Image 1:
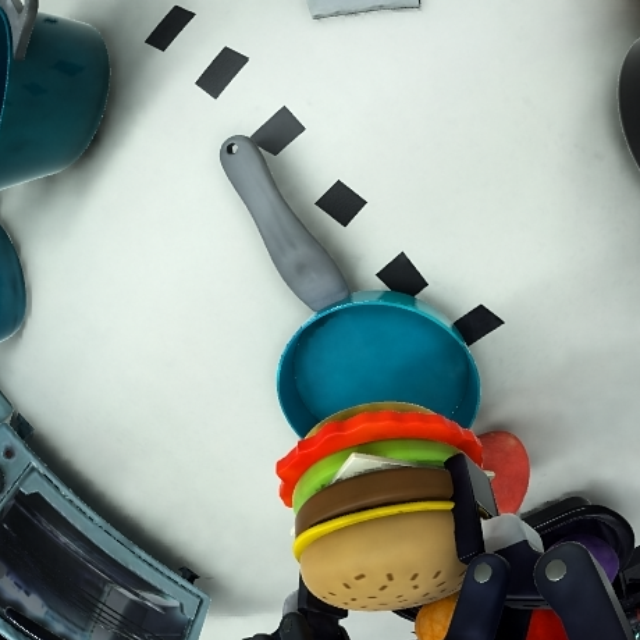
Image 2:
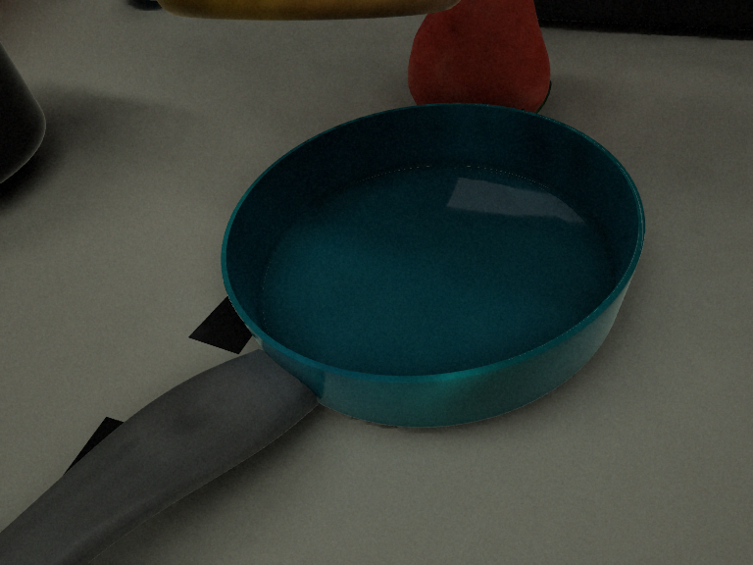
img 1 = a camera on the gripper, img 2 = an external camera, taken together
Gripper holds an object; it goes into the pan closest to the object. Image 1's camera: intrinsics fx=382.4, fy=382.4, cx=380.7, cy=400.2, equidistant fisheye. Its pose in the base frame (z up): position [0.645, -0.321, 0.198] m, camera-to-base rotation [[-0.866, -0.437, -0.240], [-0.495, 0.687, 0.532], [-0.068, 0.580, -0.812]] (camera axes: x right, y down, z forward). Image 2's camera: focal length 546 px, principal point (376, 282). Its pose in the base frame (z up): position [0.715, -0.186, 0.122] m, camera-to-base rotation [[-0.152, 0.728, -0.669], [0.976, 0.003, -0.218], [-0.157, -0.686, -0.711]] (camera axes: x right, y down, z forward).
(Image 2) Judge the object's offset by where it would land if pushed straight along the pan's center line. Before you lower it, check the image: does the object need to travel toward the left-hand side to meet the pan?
No
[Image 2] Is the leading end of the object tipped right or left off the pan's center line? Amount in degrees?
Left, 9 degrees
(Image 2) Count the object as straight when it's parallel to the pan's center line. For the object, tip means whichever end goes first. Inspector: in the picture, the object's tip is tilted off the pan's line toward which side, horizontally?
Left
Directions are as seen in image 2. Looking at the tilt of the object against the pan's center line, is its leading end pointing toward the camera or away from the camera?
Toward
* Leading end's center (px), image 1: (376, 446)
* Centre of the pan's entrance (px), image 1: (376, 399)
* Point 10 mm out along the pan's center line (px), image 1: (375, 410)
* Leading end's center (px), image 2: (315, 12)
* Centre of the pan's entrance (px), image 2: (420, 208)
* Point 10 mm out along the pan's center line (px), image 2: (416, 178)
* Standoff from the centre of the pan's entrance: 56 mm
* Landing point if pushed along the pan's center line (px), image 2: (362, 219)
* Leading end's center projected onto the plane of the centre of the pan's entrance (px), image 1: (384, 375)
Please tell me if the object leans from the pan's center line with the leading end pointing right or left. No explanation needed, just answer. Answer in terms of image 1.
Left
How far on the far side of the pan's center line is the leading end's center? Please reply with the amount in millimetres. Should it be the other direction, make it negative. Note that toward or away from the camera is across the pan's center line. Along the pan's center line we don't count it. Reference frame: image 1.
-16
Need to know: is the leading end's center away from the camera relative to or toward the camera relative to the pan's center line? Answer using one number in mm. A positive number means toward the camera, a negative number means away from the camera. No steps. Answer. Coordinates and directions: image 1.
+16
